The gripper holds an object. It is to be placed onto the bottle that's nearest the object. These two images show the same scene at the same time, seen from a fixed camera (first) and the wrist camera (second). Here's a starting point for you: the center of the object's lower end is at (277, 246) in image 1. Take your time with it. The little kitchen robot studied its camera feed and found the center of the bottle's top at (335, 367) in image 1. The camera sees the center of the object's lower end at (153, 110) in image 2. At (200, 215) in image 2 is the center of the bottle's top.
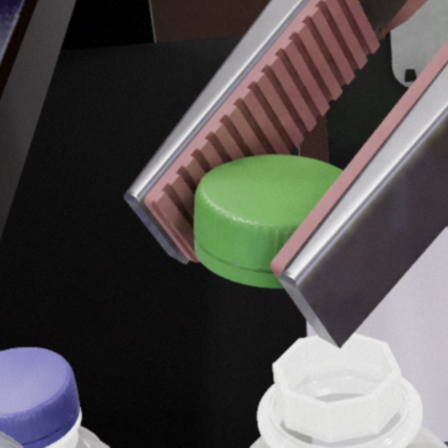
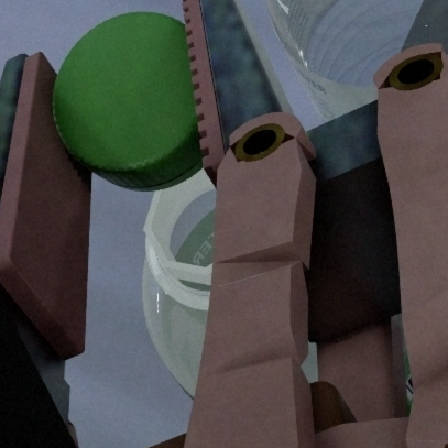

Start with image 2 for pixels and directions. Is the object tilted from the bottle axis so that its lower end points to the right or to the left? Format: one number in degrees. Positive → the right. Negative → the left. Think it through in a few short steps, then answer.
Lower end at (153, 110)
10 mm back along its center line: (130, 91)
If it were straight, that would be at (131, 84)
The difference has a component of 0.1 px to the left
At about 5.66 px/mm, that's 0.1 / 5.66 = 0.0 mm
Its top leans asin(0.0 / 10) = 0° that way
Answer: 0
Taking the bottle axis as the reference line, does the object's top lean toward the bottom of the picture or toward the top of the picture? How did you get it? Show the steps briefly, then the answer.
Lower end at (153, 110)
10 mm back along its center line: (130, 91)
If it were straight, that would be at (131, 84)
The difference has a component of 6.6 px toward the bottom of the picture
At about 5.29 px/mm, that's 6.6 / 5.29 = 1.2 mm
Its top leans asin(1.2 / 10) = 7° that way, so its lower end points toward the top of the picture
Answer: down
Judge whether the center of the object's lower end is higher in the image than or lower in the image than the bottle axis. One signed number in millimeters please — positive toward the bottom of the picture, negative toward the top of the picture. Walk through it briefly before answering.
Lower end at (153, 110), bottle at (200, 215)
Gap along the axis ≈ 29.0 mm
Pushed straight on, it lands at (207, 173)
Its miss has a component of 41.2 px toward the top of the picture
Scale that way ≈ 4.73 px/mm
Offset = 41.2 / 4.73 = 8.7 mm
Answer: -8.7
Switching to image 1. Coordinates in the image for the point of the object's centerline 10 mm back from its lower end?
(279, 195)
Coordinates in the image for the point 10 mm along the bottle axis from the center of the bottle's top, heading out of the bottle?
(332, 323)
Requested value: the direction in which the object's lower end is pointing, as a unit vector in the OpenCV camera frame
[-0.01, 0.90, 0.44]
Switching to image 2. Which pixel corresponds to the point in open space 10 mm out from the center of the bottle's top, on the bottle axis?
(182, 197)
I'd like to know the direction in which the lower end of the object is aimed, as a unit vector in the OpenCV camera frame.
[0.34, 0.36, 0.87]
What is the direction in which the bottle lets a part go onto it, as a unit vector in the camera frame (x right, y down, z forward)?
[0.34, 0.47, 0.81]
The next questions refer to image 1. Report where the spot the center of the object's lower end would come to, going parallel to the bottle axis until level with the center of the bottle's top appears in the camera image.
(290, 379)
